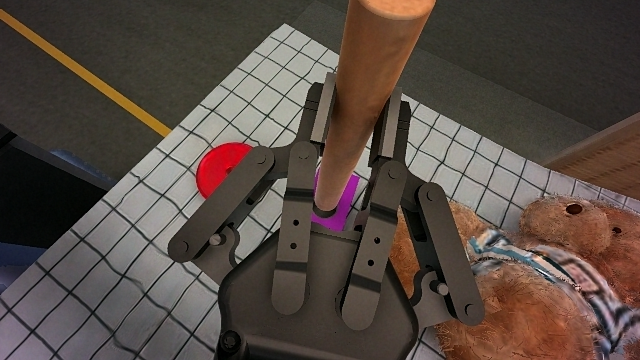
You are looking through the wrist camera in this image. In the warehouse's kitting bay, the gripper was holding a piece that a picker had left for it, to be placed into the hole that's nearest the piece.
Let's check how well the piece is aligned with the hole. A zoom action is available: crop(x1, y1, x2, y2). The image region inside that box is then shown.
crop(260, 130, 360, 230)
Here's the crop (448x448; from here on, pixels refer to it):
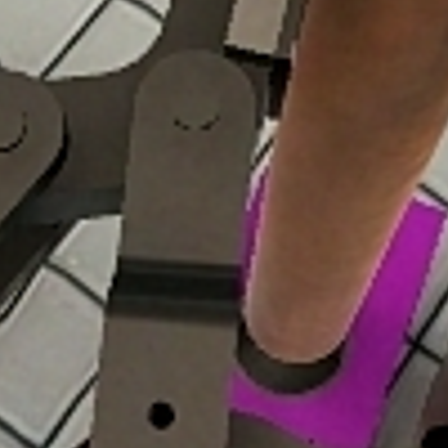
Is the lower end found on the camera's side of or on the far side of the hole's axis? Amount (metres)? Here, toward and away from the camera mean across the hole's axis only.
far side, 0.0004 m
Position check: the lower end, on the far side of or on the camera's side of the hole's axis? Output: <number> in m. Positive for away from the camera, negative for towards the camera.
0.0004
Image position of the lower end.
(296, 312)
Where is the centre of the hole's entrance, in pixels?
(289, 338)
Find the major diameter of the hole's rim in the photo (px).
113 px
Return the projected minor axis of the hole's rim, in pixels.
108 px
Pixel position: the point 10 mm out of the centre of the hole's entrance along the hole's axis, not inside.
(292, 328)
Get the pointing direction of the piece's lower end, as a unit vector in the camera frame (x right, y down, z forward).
[-0.07, 0.36, 0.93]
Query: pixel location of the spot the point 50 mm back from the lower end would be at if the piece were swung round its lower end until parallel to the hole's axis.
(315, 244)
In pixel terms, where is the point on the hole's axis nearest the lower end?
(296, 314)
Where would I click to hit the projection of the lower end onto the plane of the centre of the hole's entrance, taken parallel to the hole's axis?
(290, 337)
